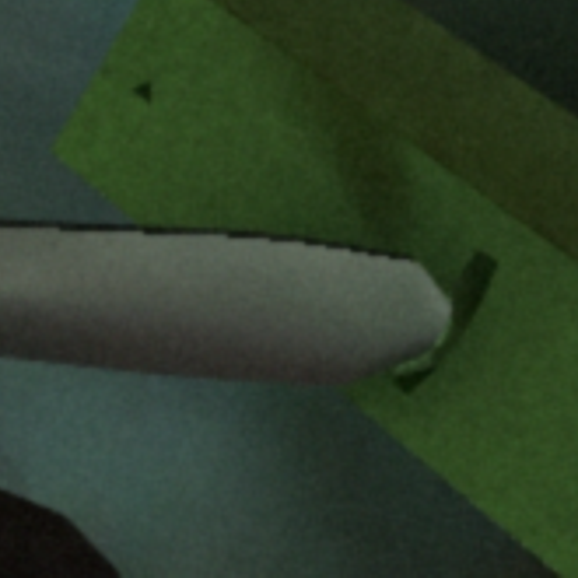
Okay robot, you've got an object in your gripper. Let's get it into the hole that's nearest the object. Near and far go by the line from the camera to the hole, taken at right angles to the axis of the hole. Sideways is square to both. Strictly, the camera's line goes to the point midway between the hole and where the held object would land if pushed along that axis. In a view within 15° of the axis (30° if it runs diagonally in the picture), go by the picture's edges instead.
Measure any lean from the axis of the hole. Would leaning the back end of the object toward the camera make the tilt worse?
No

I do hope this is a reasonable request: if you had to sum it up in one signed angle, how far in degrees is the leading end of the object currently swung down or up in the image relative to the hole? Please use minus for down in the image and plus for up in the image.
-11°
